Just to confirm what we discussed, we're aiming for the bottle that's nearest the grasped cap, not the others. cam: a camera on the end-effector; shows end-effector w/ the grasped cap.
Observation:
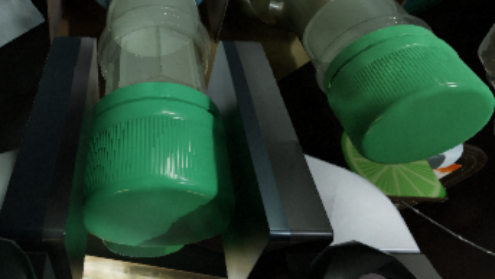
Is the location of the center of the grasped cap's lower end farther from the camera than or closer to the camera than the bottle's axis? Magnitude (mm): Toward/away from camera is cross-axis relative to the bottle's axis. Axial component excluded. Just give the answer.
0 mm
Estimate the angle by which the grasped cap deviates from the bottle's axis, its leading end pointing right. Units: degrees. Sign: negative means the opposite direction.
1
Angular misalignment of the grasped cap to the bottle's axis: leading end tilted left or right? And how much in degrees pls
right, 1 degree
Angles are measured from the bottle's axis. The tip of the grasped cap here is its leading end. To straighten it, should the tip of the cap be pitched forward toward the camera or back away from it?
The tip should be pitched back away from the camera.
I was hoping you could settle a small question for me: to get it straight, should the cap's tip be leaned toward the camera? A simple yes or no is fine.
No
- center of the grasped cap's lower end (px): [154, 125]
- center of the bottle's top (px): [157, 114]
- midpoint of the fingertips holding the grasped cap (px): [154, 77]
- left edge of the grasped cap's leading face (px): [88, 127]
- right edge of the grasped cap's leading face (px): [221, 123]
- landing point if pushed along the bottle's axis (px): [154, 115]
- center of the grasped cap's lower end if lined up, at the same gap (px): [158, 124]
